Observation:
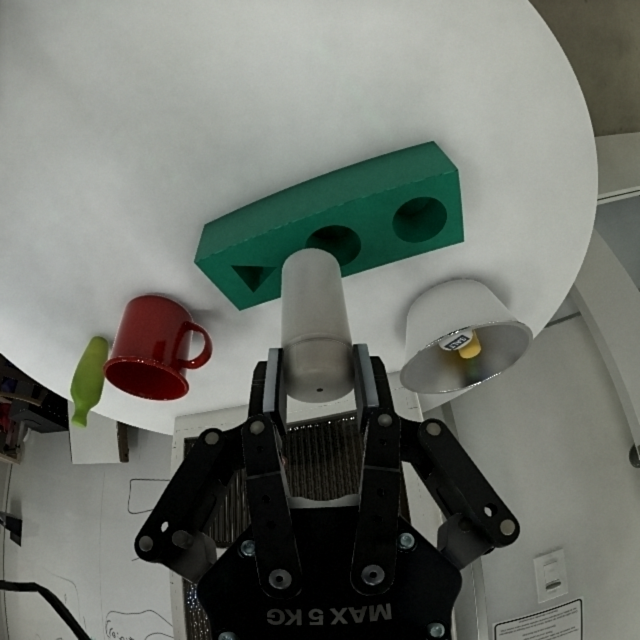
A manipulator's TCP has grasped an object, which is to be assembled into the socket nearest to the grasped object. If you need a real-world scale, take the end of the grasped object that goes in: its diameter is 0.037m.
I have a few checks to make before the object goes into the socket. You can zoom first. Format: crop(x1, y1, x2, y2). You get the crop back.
crop(150, 220, 420, 490)
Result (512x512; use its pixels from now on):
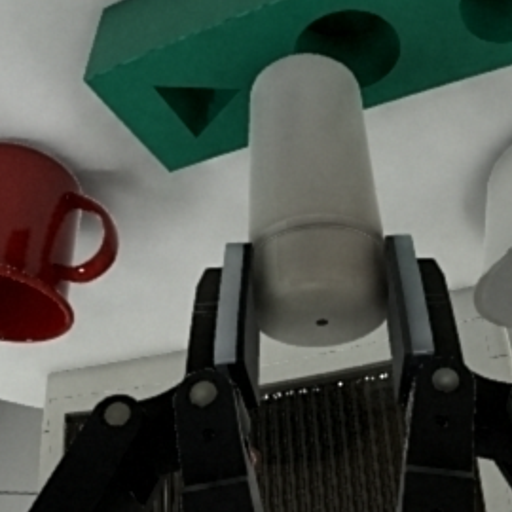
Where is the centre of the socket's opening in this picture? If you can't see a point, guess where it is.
(347, 52)
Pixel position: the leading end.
(304, 93)
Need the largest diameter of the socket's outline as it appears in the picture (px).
107
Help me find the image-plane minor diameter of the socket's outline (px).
80
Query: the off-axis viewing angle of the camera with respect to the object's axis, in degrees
41
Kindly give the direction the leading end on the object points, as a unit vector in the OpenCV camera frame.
[-0.06, -0.76, 0.65]
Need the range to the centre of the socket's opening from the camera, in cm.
22.6 cm
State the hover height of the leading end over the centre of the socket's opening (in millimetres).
20.4
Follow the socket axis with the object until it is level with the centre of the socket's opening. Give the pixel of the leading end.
(301, 54)
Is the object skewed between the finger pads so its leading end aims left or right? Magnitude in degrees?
1° left
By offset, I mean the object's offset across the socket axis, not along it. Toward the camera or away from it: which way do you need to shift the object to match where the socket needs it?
Away
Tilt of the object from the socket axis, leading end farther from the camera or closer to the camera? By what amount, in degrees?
4° farther
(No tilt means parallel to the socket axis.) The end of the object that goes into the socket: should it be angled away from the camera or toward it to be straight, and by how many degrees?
Toward the camera, 4°
